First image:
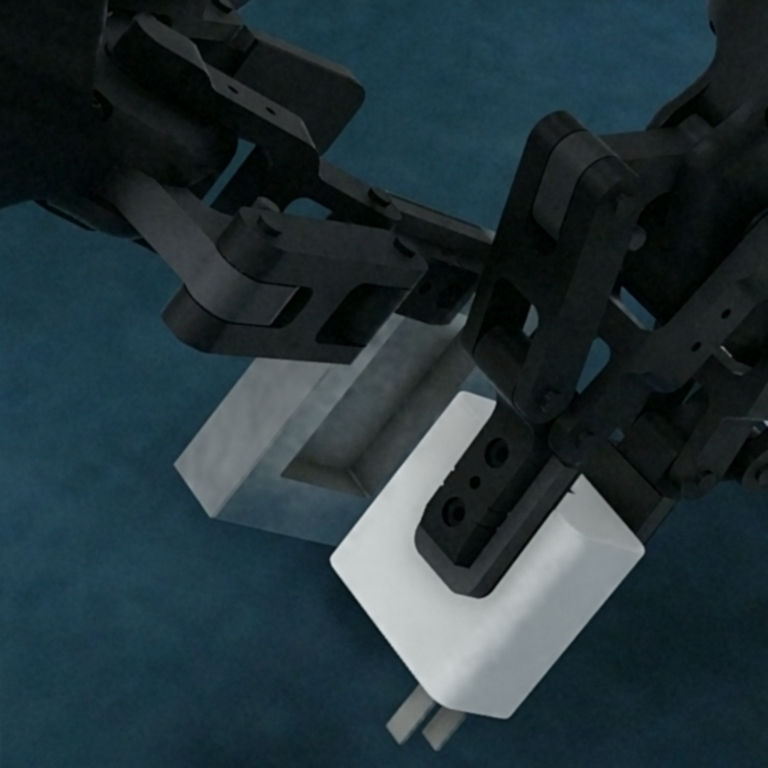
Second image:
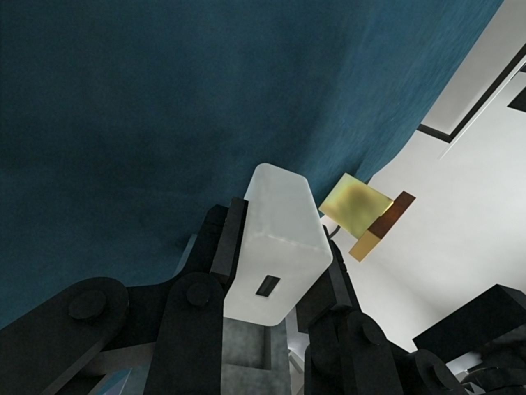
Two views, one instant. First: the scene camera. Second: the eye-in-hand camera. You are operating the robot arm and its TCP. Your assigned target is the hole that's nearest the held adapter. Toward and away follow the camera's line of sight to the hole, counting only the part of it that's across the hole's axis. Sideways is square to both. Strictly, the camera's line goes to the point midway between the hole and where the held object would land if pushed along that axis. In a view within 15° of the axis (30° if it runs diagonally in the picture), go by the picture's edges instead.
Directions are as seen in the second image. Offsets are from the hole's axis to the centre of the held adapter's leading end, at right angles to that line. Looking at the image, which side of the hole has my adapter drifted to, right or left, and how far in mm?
Left, 5.1 mm

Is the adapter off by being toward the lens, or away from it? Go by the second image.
Away from the lens, 5.3 mm.
